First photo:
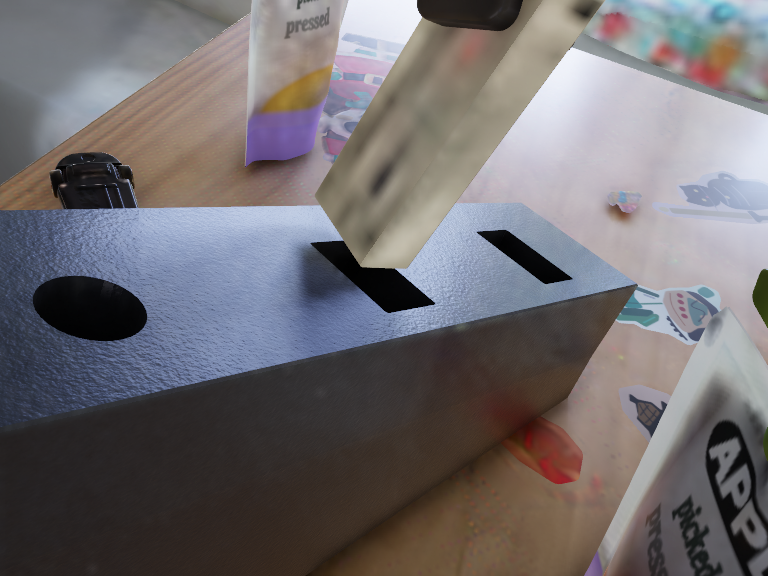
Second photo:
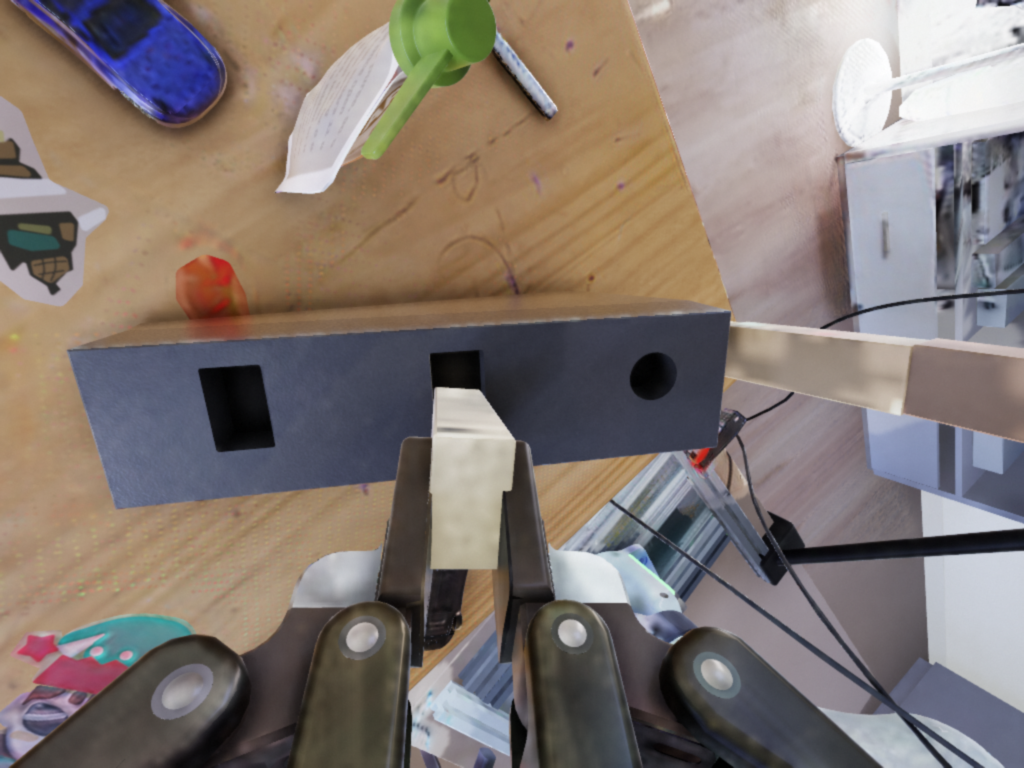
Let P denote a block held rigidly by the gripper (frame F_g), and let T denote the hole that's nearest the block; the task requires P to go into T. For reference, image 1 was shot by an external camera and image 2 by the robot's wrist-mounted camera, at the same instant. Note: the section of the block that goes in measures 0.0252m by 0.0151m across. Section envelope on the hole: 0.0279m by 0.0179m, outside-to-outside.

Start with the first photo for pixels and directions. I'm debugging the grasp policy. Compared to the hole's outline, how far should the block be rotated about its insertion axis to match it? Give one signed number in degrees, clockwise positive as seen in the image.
-8.1°
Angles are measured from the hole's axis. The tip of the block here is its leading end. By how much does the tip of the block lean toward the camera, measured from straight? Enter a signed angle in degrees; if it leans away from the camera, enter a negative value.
-5.7°
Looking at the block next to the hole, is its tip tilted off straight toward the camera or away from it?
Its tip is tilted off away from the camera.
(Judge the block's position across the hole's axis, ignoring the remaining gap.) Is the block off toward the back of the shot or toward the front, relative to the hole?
Toward the back
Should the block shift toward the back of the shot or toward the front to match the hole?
Toward the front
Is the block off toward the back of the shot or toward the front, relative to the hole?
Toward the back
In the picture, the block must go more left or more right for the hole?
More right
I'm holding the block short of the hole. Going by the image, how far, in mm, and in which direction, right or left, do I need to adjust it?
6.8 mm, right
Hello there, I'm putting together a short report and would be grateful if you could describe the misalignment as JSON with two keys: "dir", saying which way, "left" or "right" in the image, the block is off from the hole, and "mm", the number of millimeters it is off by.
{"dir": "left", "mm": 6.8}
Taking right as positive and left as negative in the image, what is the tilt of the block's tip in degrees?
-8.2°
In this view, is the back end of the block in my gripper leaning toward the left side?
No
